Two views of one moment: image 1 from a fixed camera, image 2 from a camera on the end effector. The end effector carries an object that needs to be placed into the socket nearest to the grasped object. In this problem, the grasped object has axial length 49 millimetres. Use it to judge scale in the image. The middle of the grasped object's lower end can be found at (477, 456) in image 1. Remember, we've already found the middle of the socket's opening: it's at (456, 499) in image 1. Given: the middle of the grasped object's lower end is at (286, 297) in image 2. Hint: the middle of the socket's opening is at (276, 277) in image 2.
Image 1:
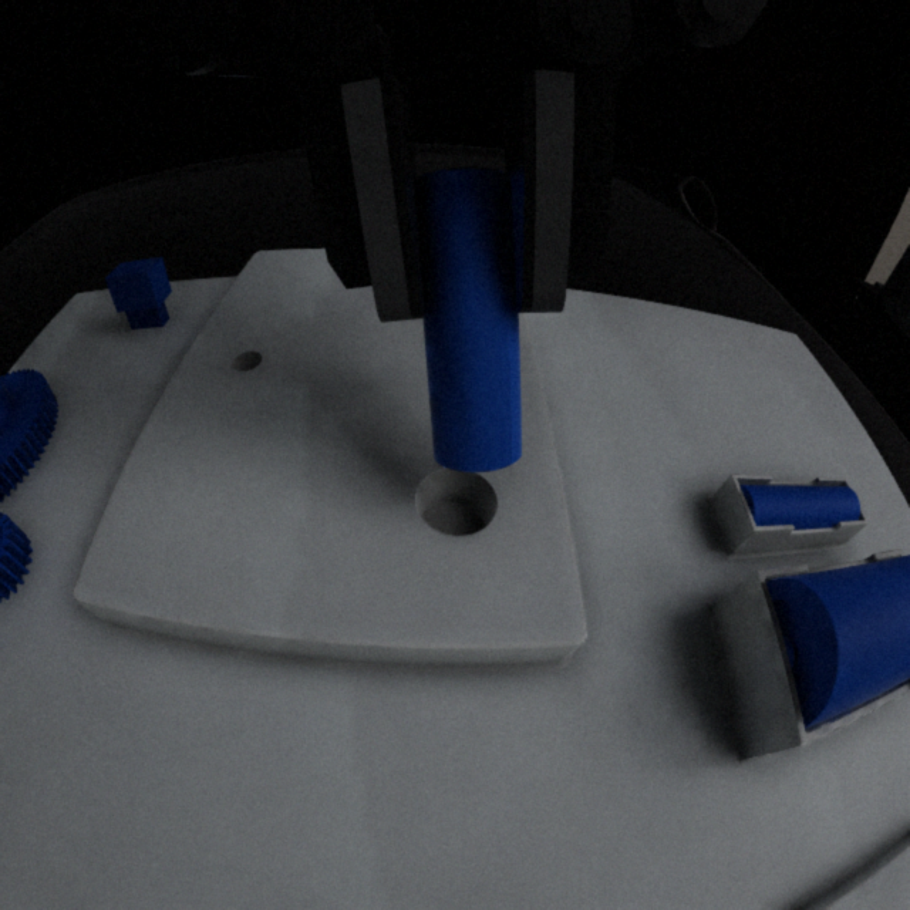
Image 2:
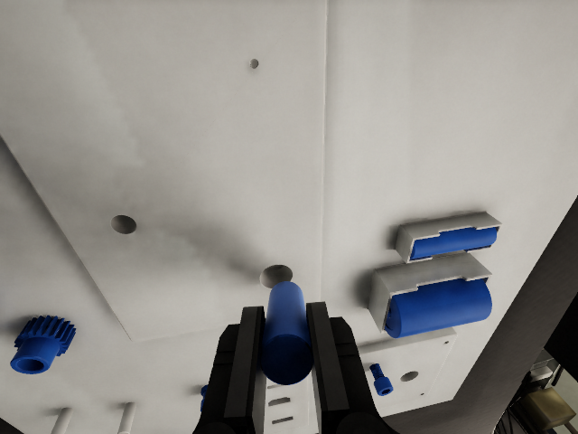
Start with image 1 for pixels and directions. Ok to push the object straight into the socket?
No. Tilt the object's back end 11.9° right and 27.6° to the near side, pivoting on its leading end. Move the object 3 mm left and 1 mm to the near side. Then push it straight in.
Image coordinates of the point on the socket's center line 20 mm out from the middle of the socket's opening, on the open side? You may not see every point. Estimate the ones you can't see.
(466, 433)
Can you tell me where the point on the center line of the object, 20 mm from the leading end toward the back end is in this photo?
(472, 347)
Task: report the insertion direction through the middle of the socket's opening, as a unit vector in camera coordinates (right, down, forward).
[-0.08, 0.64, 0.76]
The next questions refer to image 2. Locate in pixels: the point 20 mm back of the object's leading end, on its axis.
(286, 316)
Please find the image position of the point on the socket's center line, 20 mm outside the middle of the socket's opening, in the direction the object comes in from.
(282, 308)
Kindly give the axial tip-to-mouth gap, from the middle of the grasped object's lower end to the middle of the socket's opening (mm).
14 mm
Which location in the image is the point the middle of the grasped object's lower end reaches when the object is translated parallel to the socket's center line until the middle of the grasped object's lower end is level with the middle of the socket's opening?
(281, 276)
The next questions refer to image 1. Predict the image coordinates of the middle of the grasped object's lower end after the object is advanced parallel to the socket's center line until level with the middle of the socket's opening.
(469, 499)
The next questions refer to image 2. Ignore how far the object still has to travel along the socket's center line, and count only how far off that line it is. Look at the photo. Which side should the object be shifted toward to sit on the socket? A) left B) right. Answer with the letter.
A
